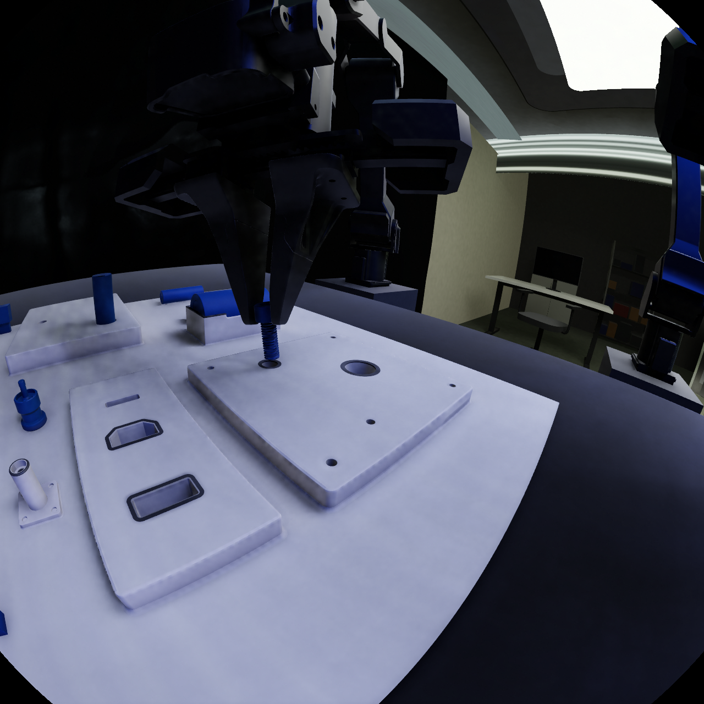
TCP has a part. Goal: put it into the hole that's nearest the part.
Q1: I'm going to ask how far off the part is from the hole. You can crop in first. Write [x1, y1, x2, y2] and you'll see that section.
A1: [210, 290, 320, 400]
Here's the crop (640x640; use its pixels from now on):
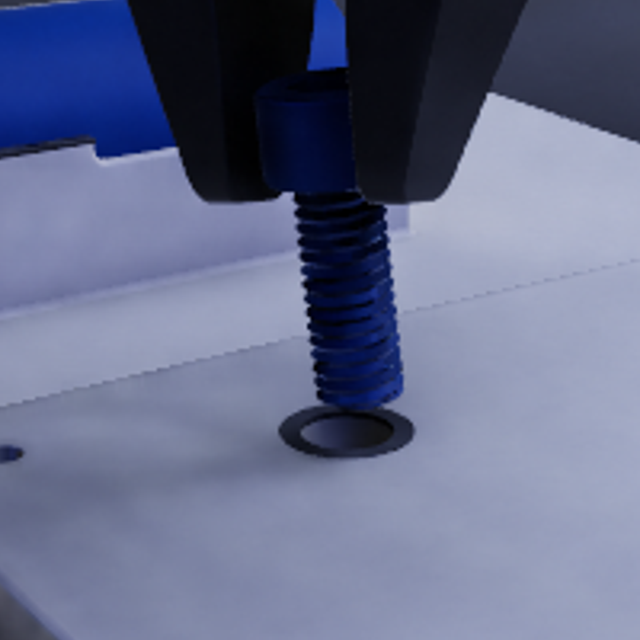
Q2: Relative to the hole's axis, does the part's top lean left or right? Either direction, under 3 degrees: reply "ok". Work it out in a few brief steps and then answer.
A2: Bottom at (360, 393)
20 mm back along its center line: (336, 178)
If it were straight, that would be at (364, 178)
The difference has a component of 28.0 px left
At about 11.55 px/mm, that's 28.0 / 11.55 = 2.4 mm
Its top leans asin(2.4 / 20) = 7° that way, so its bottom points right
=> Left
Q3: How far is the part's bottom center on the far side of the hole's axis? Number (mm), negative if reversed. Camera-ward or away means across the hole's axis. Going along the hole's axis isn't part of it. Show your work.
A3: Bottom at (360, 393), hole at (346, 430)
Gap along the axis ≈ 5.1 mm
Pushed straight in, it lands at (360, 445)
Its miss has a component of 15.6 px to the near side
Scale that way ≈ 4.46 px/mm
Offset = 15.6 / 4.46 = 3.5 mm
=> -3.5
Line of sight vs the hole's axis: 66 degrees
